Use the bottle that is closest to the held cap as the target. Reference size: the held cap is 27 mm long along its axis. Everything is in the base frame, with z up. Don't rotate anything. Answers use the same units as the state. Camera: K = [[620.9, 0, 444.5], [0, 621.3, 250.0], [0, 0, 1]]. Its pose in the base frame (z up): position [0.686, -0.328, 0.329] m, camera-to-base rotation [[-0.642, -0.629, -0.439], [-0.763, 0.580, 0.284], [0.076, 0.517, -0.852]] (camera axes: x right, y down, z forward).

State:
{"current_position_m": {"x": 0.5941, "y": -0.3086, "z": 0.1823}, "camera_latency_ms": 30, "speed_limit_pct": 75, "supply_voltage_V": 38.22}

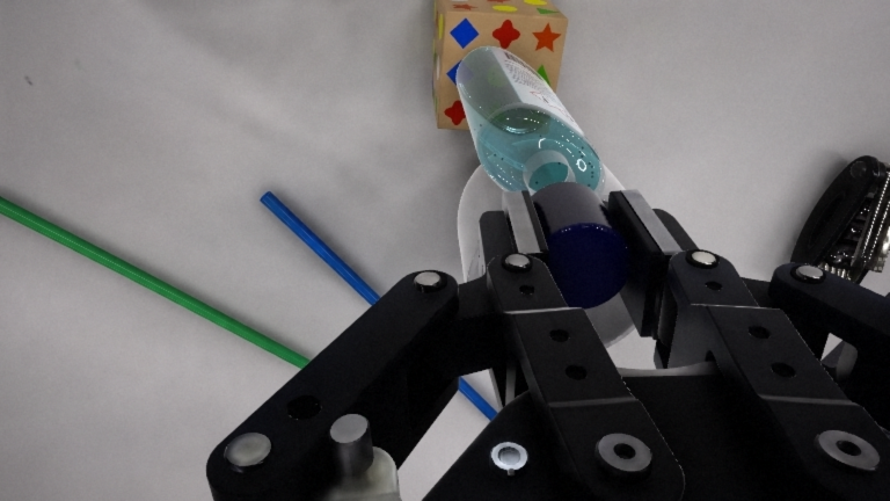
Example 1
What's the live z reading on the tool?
0.1823 m

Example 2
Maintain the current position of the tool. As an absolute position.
{"x": 0.5941, "y": -0.3086, "z": 0.1823}
